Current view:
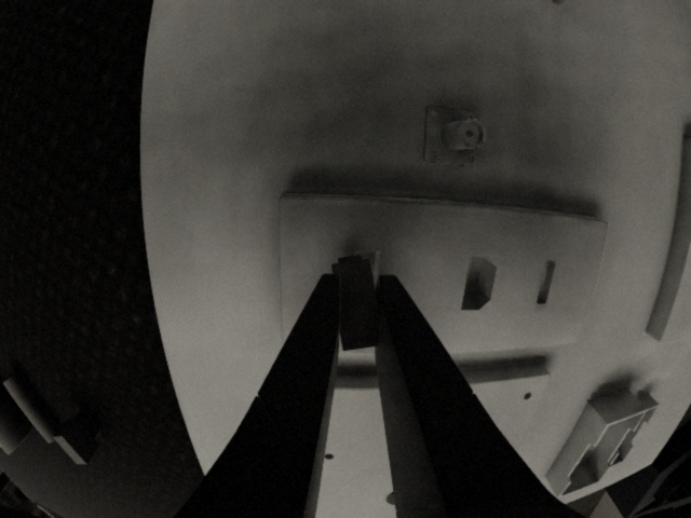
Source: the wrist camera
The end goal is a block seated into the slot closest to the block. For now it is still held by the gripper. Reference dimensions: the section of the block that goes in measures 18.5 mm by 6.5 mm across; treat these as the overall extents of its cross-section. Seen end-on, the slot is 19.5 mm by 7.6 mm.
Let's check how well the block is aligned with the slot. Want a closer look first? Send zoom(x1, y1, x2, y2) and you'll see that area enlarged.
zoom(290, 230, 430, 370)
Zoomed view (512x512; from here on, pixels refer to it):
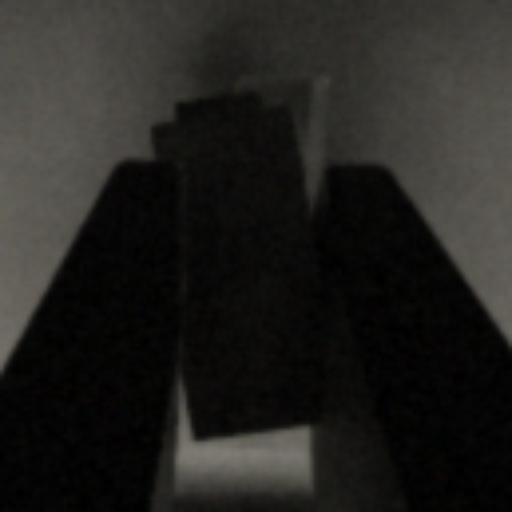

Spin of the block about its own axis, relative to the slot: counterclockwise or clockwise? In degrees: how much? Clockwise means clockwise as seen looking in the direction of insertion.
10 degrees counterclockwise

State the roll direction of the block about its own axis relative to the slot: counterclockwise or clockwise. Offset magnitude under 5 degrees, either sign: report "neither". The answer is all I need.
counterclockwise

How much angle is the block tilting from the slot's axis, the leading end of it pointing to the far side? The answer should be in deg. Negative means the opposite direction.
1

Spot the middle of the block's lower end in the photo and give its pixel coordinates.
[233, 207]

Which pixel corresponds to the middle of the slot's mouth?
[276, 192]

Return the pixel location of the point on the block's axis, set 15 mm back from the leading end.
[245, 287]

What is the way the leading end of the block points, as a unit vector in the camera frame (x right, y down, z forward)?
[-0.03, -0.28, 0.96]

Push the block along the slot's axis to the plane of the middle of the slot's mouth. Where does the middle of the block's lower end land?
[231, 194]

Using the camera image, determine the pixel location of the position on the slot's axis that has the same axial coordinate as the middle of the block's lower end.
[279, 205]
